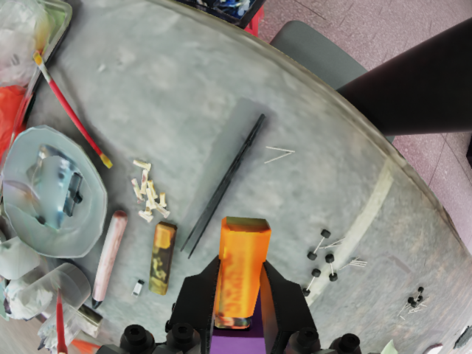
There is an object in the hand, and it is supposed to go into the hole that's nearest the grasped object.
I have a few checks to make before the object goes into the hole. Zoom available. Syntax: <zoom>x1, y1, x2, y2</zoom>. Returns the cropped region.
<zoom>160, 180, 310, 330</zoom>
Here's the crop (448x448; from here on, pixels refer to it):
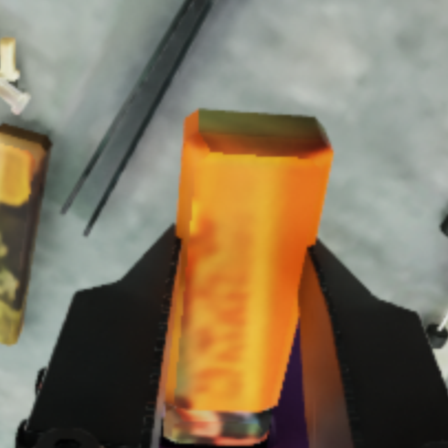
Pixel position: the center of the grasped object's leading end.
(213, 431)
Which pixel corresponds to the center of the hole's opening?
(214, 429)
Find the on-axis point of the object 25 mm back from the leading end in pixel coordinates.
(224, 364)
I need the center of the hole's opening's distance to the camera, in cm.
16.4 cm
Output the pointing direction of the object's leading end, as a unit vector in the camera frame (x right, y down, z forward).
[-0.10, 0.96, 0.27]
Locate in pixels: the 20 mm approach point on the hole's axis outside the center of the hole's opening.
(222, 367)
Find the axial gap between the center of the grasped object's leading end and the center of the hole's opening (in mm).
2 mm
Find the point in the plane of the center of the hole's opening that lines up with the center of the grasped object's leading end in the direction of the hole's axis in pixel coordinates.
(213, 435)
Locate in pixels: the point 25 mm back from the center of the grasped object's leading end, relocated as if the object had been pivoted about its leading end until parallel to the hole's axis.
(223, 351)
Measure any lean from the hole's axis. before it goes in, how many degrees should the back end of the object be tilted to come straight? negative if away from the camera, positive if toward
-10°
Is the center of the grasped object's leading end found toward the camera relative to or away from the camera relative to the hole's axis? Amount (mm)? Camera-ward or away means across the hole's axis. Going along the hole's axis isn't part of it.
Toward, 2 mm
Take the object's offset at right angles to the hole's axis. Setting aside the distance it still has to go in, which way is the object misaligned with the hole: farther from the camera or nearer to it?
Nearer
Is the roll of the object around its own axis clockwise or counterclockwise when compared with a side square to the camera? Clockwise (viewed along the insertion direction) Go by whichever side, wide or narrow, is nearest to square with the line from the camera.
Counterclockwise
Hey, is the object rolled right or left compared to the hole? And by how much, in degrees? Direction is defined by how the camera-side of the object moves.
Right, 2°
